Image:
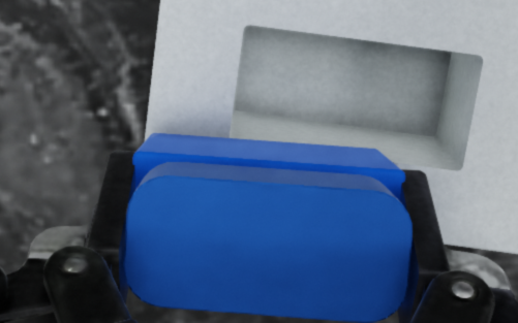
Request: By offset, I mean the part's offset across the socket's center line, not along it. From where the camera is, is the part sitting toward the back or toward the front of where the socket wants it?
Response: back
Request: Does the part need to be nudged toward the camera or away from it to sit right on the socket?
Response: Toward it
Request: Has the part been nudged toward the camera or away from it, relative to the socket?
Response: Away from it
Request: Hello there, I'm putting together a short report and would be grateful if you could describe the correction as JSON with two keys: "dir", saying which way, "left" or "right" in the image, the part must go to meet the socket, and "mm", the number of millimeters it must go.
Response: {"dir": "right", "mm": 30.5}
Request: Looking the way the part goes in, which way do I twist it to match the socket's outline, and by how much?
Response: Clockwise, 4°
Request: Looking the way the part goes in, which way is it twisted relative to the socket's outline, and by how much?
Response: Counterclockwise, 4°
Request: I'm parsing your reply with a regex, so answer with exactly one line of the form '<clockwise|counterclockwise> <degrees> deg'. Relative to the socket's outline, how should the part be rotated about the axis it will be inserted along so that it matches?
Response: clockwise 4 deg
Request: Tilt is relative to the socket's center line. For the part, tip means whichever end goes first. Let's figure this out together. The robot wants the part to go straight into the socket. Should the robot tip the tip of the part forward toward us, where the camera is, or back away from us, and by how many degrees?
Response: Forward toward us, 8 degrees.
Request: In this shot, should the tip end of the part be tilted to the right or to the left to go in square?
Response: It should be tilted to the right.
